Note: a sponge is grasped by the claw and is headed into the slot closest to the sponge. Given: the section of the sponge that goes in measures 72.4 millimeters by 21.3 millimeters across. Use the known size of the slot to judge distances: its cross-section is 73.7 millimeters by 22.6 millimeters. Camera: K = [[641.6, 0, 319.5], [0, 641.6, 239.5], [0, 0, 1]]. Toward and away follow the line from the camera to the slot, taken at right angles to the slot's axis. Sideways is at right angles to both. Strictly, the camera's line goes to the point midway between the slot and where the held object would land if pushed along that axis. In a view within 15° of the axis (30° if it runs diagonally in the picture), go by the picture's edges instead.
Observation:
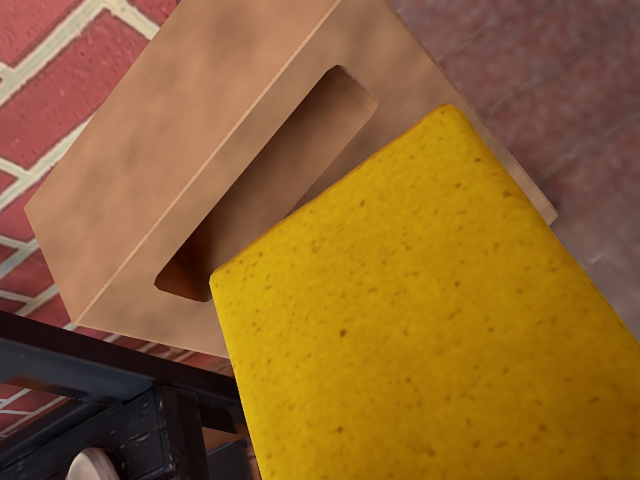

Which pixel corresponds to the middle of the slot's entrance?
[266, 193]
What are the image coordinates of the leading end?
[339, 207]
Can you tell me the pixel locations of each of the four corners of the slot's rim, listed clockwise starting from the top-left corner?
[337, 58], [383, 102], [208, 305], [147, 286]
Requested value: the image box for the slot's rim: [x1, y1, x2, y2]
[147, 58, 383, 305]
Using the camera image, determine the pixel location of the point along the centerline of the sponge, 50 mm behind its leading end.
[425, 383]
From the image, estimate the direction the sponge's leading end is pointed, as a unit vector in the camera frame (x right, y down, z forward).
[-0.32, -0.72, 0.62]
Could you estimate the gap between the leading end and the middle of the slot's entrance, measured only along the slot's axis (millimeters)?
18 mm
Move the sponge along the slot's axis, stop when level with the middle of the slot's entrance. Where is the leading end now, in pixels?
[302, 167]
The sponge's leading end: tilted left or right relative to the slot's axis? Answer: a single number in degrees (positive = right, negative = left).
13
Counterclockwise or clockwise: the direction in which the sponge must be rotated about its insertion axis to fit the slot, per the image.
counterclockwise
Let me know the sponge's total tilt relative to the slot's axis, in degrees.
13 degrees
